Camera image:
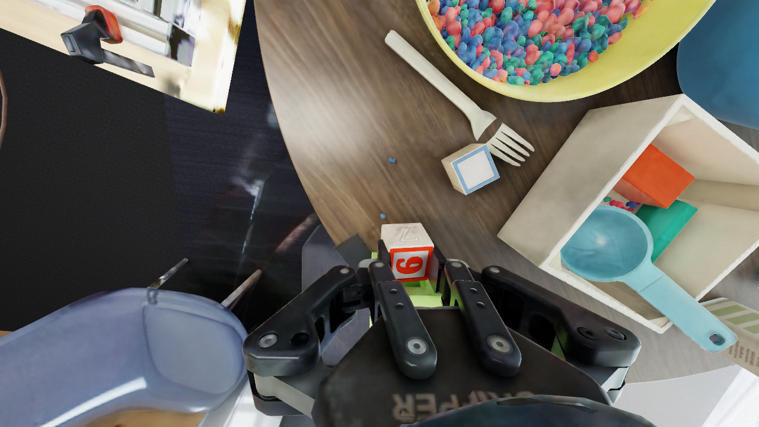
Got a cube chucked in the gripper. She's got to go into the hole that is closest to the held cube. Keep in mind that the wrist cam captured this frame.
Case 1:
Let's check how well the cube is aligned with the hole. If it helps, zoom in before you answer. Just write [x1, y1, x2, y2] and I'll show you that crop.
[350, 210, 450, 310]
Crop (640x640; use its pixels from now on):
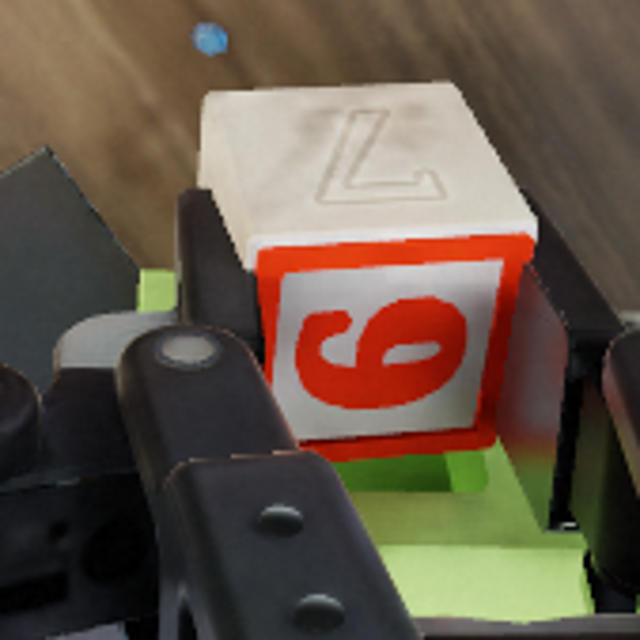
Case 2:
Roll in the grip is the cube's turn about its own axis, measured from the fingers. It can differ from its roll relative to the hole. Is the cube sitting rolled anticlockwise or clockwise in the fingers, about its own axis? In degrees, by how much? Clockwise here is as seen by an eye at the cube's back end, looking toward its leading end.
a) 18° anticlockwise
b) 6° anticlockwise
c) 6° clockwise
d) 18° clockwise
b
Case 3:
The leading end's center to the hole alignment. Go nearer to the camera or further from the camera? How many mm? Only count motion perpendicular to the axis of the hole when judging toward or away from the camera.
Nearer, 0.7 mm
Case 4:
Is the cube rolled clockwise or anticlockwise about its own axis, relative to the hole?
Anticlockwise
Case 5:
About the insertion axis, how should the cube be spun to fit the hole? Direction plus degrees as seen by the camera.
CW 8°
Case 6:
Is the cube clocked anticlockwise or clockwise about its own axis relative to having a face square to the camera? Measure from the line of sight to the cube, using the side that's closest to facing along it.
Anticlockwise
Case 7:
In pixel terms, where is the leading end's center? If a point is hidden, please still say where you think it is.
[335, 371]
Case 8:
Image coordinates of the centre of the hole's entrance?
[334, 390]
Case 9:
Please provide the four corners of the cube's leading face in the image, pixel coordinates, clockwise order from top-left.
[189, 298], [423, 283], [502, 455], [230, 477]
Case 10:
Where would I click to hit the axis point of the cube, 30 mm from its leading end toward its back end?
[359, 155]
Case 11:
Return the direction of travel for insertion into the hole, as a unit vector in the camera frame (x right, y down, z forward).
[-0.03, 0.88, 0.47]
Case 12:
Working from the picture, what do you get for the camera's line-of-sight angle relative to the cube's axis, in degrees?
49°
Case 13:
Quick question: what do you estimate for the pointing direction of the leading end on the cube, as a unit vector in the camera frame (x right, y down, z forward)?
[-0.04, 0.89, 0.46]
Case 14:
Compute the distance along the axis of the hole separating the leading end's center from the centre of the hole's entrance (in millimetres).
2.3 mm
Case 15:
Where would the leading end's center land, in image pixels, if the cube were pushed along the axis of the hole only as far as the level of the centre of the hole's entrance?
[334, 386]
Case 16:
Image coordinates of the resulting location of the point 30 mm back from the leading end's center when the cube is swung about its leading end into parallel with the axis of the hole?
[356, 156]
